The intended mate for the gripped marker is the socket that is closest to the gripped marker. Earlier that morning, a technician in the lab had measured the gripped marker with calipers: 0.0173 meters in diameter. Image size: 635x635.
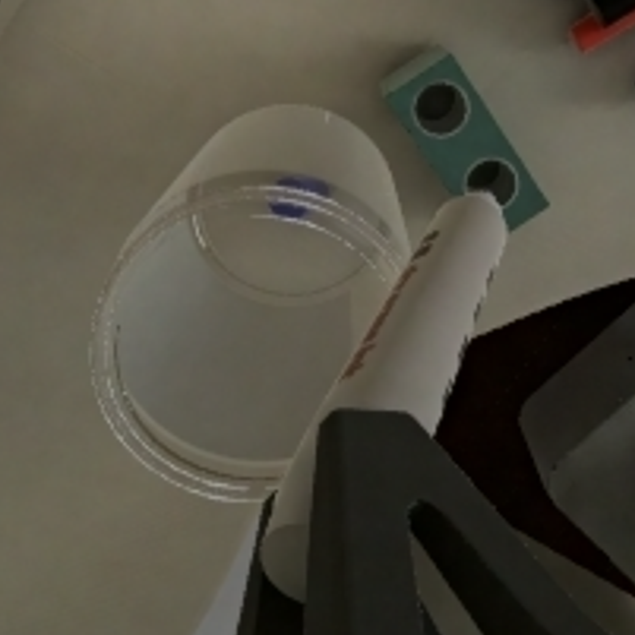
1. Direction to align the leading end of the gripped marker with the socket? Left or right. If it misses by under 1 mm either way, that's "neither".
right
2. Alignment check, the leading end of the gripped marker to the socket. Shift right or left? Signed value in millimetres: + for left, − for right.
-3.9
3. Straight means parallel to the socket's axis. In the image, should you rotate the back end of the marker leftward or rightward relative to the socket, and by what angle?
Rightward, 19.4°
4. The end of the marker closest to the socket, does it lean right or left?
It leans right.
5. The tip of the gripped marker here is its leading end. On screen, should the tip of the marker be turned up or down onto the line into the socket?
down
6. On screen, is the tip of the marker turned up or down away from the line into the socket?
up
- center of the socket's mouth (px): (440, 109)
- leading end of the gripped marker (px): (488, 193)
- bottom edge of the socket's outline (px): (440, 134)
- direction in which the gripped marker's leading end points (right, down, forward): [0.21, -0.33, 0.92]
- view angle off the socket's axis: 10.6°
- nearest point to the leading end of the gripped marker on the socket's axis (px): (503, 190)
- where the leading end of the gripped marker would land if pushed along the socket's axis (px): (431, 111)
